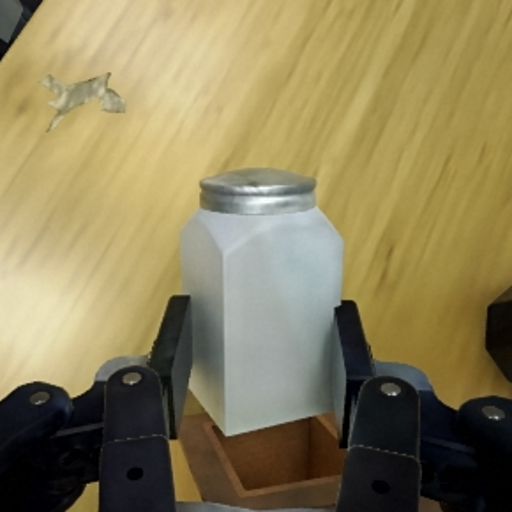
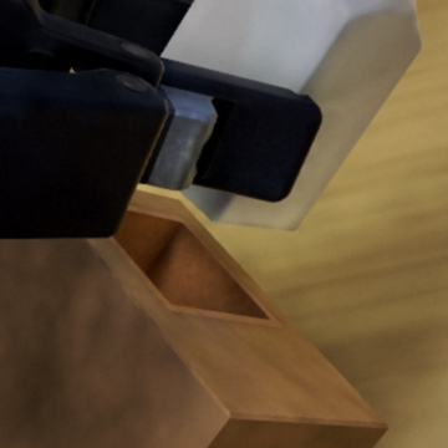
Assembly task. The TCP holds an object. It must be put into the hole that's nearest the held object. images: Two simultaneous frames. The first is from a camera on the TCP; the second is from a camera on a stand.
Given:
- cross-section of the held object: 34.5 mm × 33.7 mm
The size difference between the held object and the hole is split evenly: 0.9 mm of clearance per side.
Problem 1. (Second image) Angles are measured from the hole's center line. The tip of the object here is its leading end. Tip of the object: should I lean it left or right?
Left.
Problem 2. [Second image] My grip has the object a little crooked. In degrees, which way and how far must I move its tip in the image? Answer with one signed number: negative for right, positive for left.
2°
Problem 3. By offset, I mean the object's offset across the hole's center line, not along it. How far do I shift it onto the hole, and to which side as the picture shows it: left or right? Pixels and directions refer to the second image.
5 mm to the right
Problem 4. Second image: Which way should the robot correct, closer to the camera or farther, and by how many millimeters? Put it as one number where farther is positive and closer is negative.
-7 mm
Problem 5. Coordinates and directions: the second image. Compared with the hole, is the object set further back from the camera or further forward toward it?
Further back
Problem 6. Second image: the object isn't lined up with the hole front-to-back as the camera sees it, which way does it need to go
forward, toward the camera
